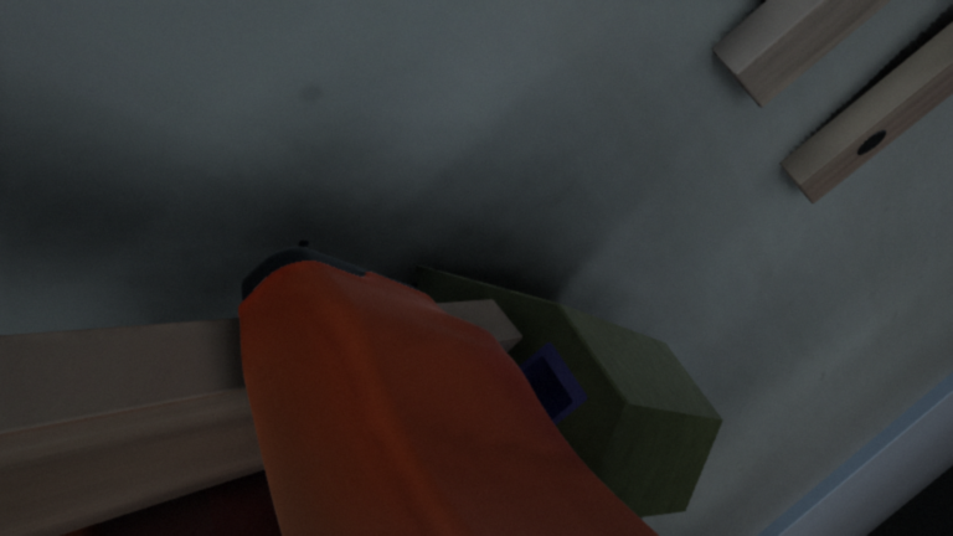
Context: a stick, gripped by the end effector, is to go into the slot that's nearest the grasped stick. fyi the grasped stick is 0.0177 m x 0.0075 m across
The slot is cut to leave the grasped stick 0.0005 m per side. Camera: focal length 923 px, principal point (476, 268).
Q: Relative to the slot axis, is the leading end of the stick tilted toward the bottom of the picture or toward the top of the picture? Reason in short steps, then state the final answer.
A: Leading end at (467, 356)
50 mm back along its center line: (253, 400)
If it were straight, that would be at (219, 304)
The difference has a component of 89.1 px toward the bottom of the picture
At about 10.25 px/mm, that's 89.1 / 10.25 = 8.7 mm
Its tail end leans asin(8.7 / 50) = 10° that way, so its leading end points toward the top of the picture
=> up

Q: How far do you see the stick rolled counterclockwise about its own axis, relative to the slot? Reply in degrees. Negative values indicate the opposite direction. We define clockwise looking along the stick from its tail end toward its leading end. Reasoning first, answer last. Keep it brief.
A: Across its leading end, its midline runs from (452, 337) to (482, 376)
Matched to the slot, that would run from (452, 336) to (481, 376)
So it's rolled about 2° counterclockwise
=> 2

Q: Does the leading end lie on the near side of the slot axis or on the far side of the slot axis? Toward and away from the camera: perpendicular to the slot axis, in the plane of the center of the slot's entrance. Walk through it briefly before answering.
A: Leading end at (467, 356), slot at (510, 417)
Gap along the axis ≈ 4.0 mm
Pushed straight in, it lands at (480, 359)
Its miss has a component of 38.3 px to the far side
Scale that way ≈ 5.96 px/mm
Offset = 38.3 / 5.96 = 6.4 mm
=> far side

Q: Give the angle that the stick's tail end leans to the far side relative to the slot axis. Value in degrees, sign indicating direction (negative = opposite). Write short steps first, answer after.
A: Leading end at (467, 356)
50 mm back along its center line: (253, 400)
If it were straight, that would be at (219, 304)
The difference has a component of 43.7 px to the near side
At about 7.49 px/mm, that's 43.7 / 7.49 = 5.8 mm
Its tail end leans asin(5.8 / 50) = 7° that way, so its leading end points to the far side
=> -7
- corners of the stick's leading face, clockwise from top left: (412, 375), (493, 298), (524, 336), (441, 413)
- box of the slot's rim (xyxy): [450, 355, 574, 479]
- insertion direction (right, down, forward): [0.49, 0.19, 0.85]
